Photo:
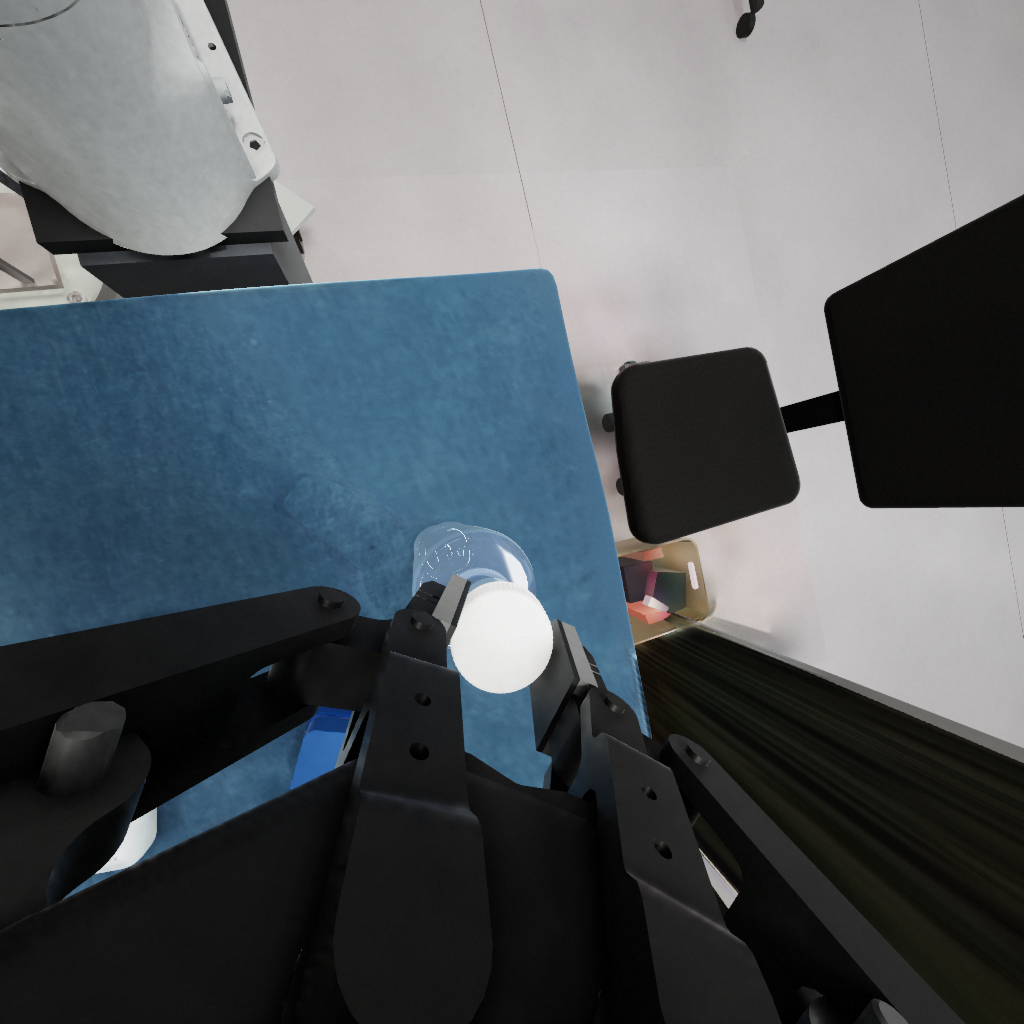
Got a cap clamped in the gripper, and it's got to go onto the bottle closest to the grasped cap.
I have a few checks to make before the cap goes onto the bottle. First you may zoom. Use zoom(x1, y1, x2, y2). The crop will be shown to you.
zoom(410, 520, 590, 700)
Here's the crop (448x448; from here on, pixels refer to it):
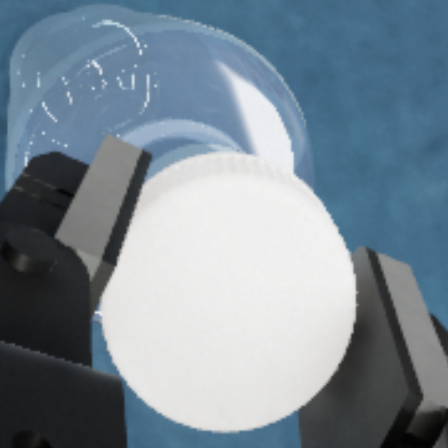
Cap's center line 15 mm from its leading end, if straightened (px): [251, 308]
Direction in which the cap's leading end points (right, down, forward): [-0.08, 0.05, 1.00]

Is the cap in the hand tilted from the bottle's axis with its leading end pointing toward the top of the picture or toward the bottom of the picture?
Down
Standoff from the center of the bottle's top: 35 mm
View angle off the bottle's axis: 16.7°
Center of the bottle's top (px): [175, 213]
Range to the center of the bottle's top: 16.9 cm
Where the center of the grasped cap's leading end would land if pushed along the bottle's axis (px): [177, 210]

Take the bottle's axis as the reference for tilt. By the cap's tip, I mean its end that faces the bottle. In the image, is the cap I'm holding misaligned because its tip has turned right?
Yes
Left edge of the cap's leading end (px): [104, 275]
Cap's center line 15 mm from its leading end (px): [230, 303]
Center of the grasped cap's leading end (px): [224, 271]
